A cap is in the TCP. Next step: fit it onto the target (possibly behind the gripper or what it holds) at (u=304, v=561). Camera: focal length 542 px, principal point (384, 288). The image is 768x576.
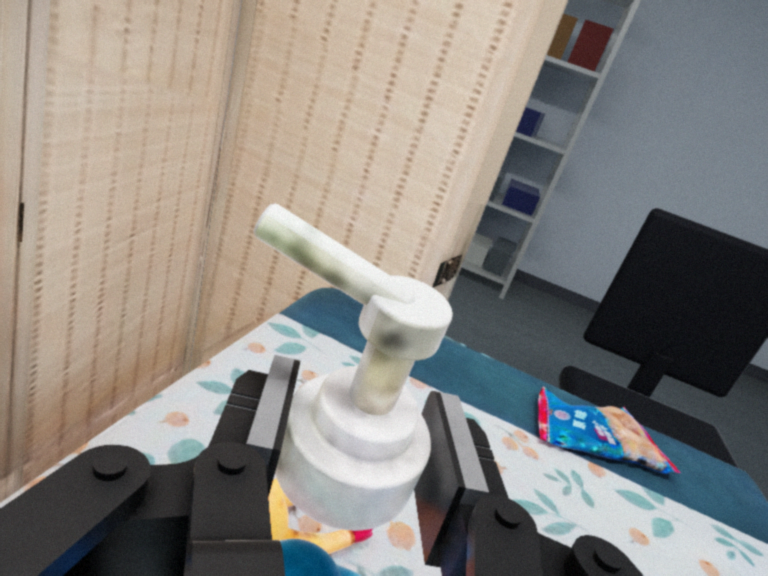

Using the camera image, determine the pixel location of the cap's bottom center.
(343, 467)
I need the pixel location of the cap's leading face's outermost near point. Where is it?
(321, 526)
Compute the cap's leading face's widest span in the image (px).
144
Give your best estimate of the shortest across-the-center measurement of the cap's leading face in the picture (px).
112
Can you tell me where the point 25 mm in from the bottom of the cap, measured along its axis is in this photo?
(372, 396)
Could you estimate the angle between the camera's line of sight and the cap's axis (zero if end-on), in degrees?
42.2
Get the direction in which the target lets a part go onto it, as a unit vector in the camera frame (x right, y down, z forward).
[-0.31, 0.87, 0.38]
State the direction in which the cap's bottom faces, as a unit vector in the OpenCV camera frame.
[-0.31, 0.82, 0.49]
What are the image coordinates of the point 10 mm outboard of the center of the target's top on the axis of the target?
(313, 536)
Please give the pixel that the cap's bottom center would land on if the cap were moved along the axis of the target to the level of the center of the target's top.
(311, 551)
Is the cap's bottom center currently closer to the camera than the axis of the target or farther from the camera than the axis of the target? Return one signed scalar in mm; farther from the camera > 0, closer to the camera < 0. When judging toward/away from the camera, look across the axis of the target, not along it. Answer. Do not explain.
3.9
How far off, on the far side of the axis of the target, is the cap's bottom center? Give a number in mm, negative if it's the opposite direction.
3.9
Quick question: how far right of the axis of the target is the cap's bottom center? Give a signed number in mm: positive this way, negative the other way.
0.8
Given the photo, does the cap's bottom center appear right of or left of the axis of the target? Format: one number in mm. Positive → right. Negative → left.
0.8
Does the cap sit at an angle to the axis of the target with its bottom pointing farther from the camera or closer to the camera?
Farther
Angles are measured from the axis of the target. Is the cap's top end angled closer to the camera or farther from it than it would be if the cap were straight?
It's angled closer to the camera.
